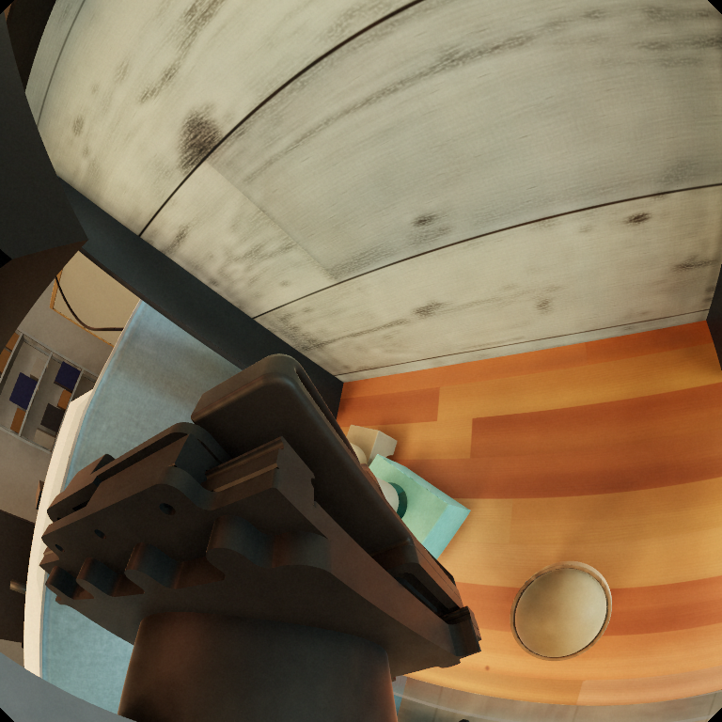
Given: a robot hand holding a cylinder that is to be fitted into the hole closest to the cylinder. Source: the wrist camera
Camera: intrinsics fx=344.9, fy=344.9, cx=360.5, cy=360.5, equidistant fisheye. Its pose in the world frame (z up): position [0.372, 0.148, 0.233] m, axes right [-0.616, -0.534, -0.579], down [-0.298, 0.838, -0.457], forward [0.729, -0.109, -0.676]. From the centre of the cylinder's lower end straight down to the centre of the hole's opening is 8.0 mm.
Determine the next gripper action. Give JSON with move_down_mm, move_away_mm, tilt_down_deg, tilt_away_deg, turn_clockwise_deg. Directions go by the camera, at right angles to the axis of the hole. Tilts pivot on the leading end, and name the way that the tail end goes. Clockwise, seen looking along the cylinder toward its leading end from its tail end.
{"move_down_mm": -0.4, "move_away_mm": -2.8, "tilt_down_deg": 0, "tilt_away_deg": 15, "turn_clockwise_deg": 0}
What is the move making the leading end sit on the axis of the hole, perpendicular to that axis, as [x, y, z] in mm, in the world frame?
[-2.5, -1.4, 0.0]
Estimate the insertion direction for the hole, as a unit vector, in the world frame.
[0.00, 0.00, -1.00]
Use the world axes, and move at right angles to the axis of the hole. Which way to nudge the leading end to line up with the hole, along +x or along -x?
-x
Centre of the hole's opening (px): [387, 504]
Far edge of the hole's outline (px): [369, 499]
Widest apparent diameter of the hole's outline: 45 px
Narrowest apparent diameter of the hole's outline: 38 px
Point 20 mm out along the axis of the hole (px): [369, 499]
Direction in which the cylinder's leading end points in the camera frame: [0.35, 0.46, 0.82]
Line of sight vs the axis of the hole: 32.5°
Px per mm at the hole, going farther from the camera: 1.3
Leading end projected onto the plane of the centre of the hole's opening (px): [383, 504]
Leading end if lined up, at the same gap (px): [380, 502]
